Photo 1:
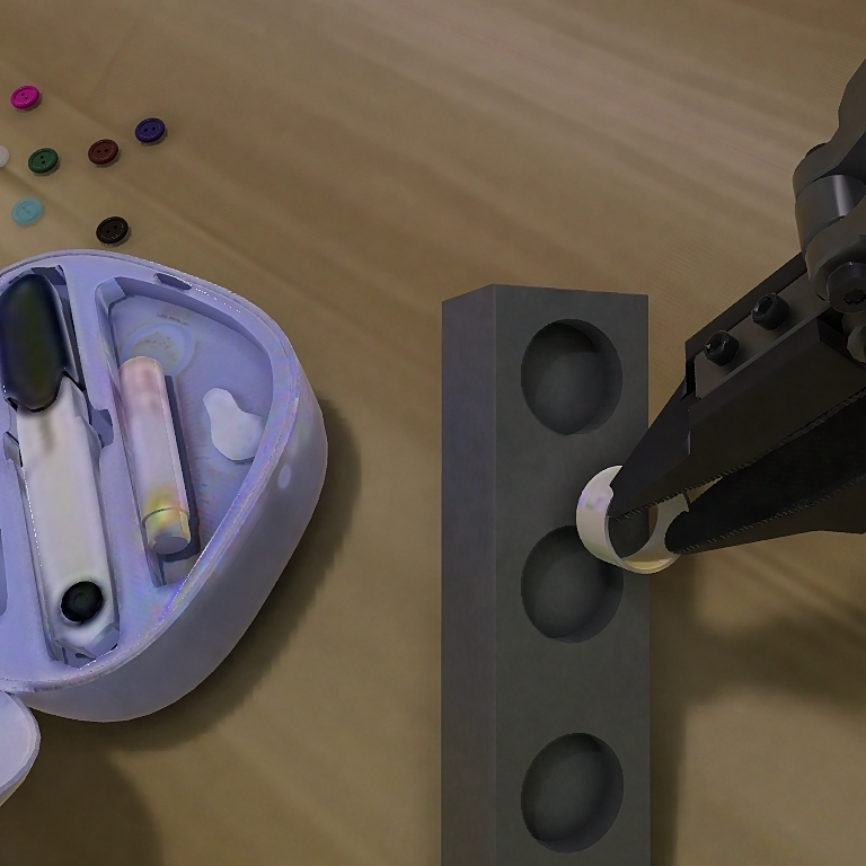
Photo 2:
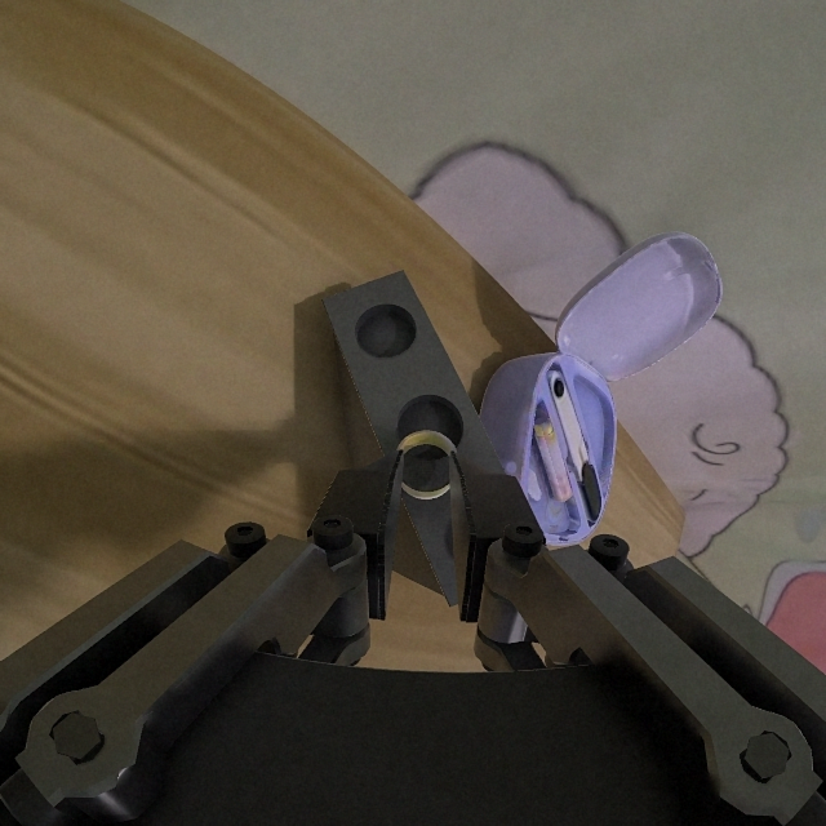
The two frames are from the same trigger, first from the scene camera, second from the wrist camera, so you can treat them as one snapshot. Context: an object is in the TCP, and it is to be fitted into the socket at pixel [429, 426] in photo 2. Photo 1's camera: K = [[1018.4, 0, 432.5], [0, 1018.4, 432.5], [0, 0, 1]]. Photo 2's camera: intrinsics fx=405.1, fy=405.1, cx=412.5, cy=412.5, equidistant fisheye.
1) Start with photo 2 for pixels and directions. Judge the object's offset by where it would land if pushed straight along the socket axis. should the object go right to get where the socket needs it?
yes

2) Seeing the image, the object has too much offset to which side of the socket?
The left

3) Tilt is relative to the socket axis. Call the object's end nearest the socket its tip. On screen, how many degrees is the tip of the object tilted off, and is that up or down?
6°, down

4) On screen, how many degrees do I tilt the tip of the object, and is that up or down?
6°, up

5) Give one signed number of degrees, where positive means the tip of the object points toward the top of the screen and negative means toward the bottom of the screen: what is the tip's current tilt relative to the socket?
-6

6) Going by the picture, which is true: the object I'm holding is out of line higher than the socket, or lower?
lower
